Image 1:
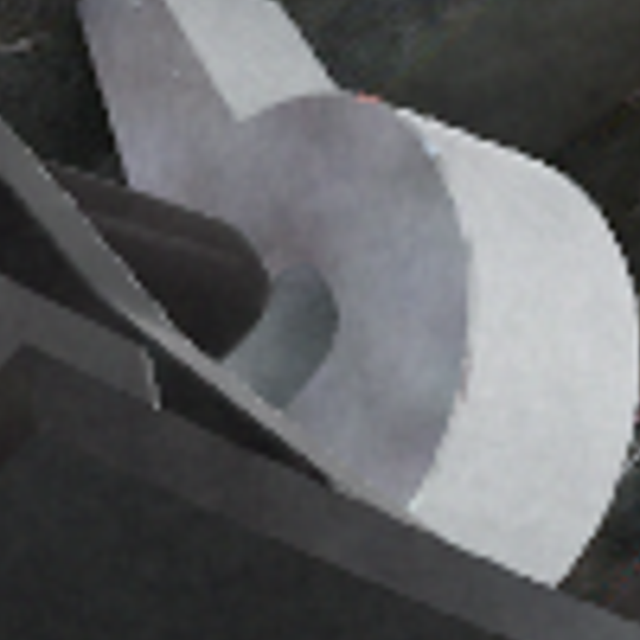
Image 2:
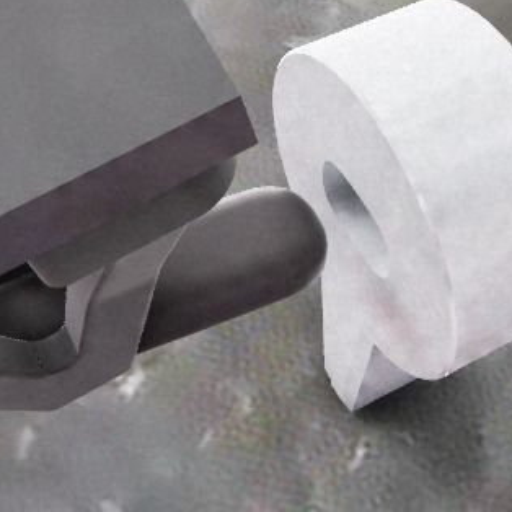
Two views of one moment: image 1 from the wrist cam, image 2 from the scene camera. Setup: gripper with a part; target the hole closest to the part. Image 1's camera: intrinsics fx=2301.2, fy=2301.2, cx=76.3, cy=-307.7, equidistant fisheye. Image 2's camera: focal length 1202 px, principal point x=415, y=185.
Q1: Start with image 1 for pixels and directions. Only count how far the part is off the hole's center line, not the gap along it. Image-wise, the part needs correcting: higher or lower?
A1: Lower
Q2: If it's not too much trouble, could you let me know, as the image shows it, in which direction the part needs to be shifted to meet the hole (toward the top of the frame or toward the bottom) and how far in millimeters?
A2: Toward the bottom of the frame, 2.8 mm
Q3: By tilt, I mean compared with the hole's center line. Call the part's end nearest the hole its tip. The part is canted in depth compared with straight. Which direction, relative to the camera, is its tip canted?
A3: Away from the camera
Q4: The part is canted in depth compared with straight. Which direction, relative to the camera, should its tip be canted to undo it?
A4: Toward the camera
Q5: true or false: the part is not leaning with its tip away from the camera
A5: false
